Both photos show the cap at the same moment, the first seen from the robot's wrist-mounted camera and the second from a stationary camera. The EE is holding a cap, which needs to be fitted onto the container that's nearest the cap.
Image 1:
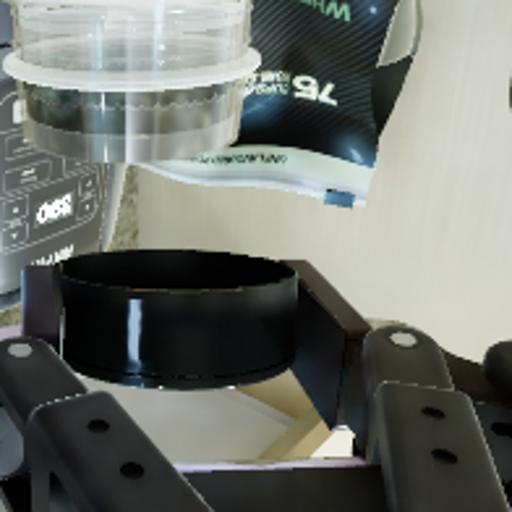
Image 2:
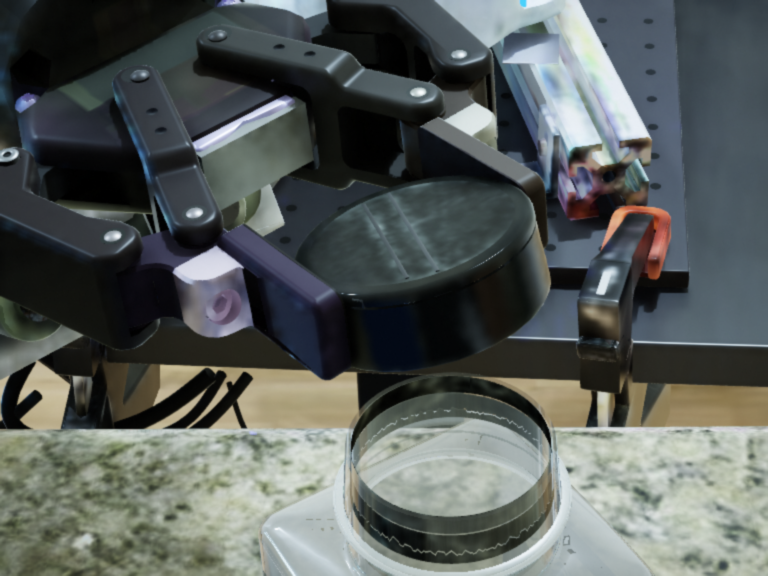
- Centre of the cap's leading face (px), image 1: [170, 266]
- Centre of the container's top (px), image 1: [129, 130]
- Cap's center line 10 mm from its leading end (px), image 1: [170, 310]
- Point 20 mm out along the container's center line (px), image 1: [129, 211]
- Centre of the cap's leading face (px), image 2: [432, 306]
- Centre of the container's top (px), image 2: [450, 443]
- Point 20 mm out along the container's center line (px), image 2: [448, 378]
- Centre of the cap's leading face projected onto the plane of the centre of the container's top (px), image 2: [435, 397]
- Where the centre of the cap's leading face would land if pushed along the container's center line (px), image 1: [173, 147]
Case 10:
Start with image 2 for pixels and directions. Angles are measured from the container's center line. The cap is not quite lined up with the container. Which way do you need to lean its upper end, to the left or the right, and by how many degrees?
To the right, 12°
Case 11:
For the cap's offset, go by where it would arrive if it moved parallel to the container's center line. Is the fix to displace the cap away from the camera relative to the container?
No
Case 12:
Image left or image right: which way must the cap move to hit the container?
Image right
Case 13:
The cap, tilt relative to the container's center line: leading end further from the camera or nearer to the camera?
Nearer
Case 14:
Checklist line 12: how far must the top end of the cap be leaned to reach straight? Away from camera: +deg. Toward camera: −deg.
-11°
